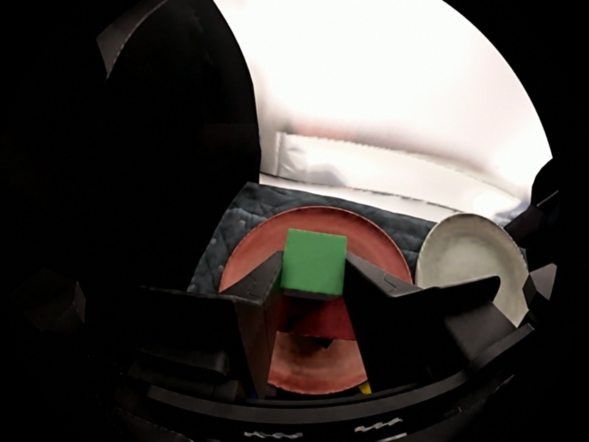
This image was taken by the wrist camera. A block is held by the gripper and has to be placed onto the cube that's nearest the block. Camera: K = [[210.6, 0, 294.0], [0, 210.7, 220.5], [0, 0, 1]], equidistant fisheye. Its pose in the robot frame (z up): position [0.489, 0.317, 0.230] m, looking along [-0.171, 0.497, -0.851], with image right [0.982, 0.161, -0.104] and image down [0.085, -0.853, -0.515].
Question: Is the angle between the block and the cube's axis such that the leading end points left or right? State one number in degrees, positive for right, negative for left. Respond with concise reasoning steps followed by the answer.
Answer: Leading end at (309, 274)
20 mm back along its center line: (312, 265)
If it were straight, that would be at (308, 263)
The difference has a component of 4.6 px right
At about 2.03 px/mm, that's 4.6 / 2.03 = 2.3 mm
Its tail end leans asin(2.3 / 20) = 7° that way, so its leading end points left
So: -7
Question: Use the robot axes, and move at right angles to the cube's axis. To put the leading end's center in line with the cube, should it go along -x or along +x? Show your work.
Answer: Move right ≈ 5.9 mm, along [0.99, 0.16, 0.00]
Move down in the image ≈ 11.8 mm, along [0.16, -0.99, 0.00]
x: 5.9 × 0.99 + 11.8 × 0.16 = 7.7 mm
So: +x
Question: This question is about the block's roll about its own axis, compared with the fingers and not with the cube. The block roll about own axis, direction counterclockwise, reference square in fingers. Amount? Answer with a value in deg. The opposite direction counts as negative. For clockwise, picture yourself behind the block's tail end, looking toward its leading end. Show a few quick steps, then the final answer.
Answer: Across its leading end, its midline runs from (285, 270) to (333, 277)
Square in the fingers, that would run from (284, 274) to (333, 273)
So it's rolled about 9° clockwise
So: -9
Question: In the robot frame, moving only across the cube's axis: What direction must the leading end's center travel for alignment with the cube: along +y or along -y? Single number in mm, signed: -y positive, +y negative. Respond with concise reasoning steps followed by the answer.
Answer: Move right ≈ 5.9 mm, along [0.99, 0.16, 0.00]
Move down in the image ≈ 11.8 mm, along [0.16, -0.99, 0.00]
y: 5.9 × 0.16 + 11.8 × -0.99 = -10.7 mm
So: 10.7
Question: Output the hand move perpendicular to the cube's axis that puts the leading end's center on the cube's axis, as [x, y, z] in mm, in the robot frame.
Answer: [7.8, -10.7, 0.0]
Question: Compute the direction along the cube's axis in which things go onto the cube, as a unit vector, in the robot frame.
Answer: [0.00, 0.00, -1.00]
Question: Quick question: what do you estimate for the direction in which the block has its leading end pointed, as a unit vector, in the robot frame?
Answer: [-0.12, 0.05, -0.99]
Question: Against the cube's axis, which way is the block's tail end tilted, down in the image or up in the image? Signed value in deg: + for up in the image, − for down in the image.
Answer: -4
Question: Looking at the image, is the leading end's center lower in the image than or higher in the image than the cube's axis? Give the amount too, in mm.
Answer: 11.8 mm higher
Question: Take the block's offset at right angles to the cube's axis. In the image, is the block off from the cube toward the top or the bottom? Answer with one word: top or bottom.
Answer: top
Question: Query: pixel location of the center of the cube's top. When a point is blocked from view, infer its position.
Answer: (320, 295)
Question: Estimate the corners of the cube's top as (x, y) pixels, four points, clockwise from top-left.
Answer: (286, 252), (364, 259), (358, 341), (271, 330)
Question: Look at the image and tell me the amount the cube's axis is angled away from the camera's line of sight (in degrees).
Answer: 11
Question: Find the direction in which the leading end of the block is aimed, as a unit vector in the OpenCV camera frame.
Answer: [-0.01, 0.46, 0.89]
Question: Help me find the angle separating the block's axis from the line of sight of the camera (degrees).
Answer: 14
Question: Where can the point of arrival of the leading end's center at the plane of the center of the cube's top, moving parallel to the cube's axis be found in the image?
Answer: (309, 276)
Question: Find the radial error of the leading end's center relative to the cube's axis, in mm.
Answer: 13.2
